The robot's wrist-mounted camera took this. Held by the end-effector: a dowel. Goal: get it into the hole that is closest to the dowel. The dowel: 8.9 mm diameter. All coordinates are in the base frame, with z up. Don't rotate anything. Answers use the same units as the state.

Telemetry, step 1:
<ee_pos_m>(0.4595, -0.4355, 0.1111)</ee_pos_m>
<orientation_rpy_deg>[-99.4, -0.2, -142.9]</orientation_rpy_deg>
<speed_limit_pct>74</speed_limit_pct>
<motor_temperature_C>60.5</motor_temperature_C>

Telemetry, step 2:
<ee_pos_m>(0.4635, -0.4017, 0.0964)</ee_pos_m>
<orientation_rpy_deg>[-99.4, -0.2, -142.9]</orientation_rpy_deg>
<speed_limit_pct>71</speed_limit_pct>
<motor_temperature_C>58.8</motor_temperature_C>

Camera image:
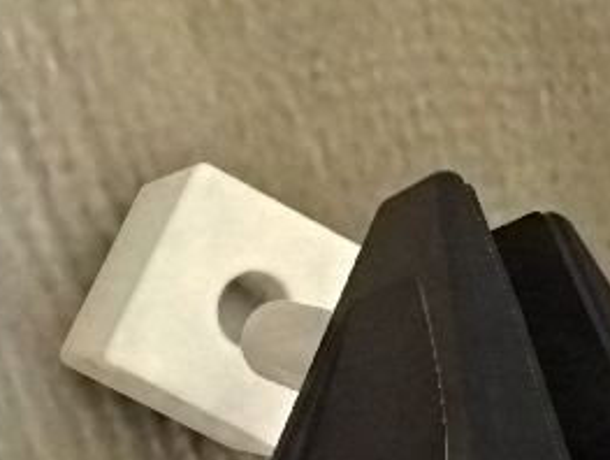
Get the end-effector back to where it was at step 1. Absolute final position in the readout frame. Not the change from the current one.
(0.4595, -0.4355, 0.1111)

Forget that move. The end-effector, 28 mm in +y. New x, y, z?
(0.4635, -0.3737, 0.0964)
